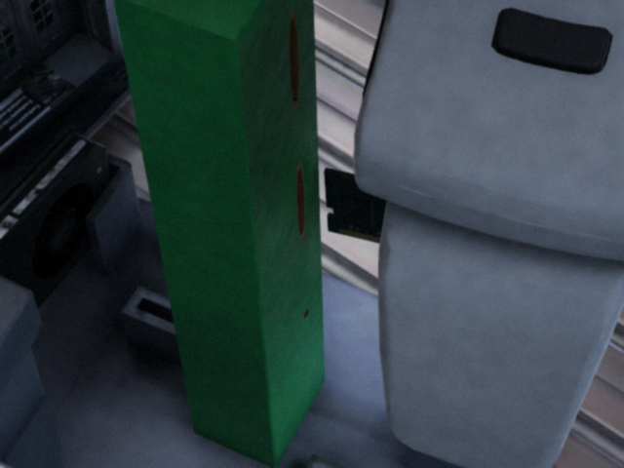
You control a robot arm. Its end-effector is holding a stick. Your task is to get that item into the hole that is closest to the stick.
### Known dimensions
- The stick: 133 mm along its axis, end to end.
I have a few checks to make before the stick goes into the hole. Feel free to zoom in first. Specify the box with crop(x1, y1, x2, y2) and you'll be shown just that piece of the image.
crop(270, 150, 390, 270)
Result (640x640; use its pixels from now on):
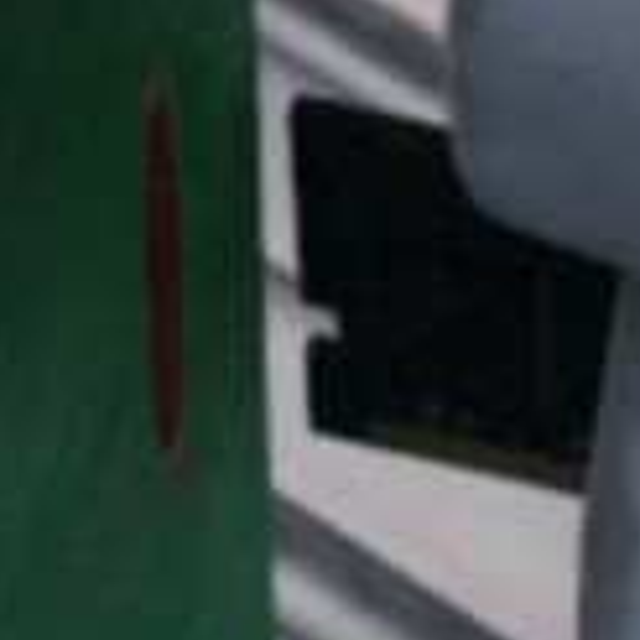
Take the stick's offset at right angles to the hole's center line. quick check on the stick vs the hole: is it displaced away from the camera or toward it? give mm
away from the camera, 14 mm
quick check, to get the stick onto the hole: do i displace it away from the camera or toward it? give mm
toward the camera, 14 mm
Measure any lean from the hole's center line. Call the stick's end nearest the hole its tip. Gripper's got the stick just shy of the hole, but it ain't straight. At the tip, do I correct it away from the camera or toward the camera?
Away
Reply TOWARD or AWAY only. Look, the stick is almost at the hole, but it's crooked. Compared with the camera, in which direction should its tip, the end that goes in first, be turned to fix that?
AWAY
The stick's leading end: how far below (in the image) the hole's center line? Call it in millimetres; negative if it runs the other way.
-3
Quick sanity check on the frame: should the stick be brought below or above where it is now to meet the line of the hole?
Below
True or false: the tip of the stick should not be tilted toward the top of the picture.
False
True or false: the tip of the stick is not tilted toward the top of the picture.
True
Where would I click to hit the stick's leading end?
(300, 266)
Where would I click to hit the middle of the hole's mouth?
(164, 278)
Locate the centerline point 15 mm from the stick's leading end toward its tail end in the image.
(557, 329)
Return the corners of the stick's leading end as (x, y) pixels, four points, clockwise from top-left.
(293, 95), (316, 407), (308, 428), (284, 117)
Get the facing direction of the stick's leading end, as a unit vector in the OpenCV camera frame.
[-0.95, -0.24, 0.22]
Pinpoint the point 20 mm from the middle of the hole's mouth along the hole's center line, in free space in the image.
(497, 411)
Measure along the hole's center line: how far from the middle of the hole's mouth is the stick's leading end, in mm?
3 mm
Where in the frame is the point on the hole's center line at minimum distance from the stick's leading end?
(213, 298)
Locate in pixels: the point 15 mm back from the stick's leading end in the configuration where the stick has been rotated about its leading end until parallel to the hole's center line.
(544, 363)
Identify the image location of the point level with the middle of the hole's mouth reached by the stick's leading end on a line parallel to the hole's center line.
(252, 247)
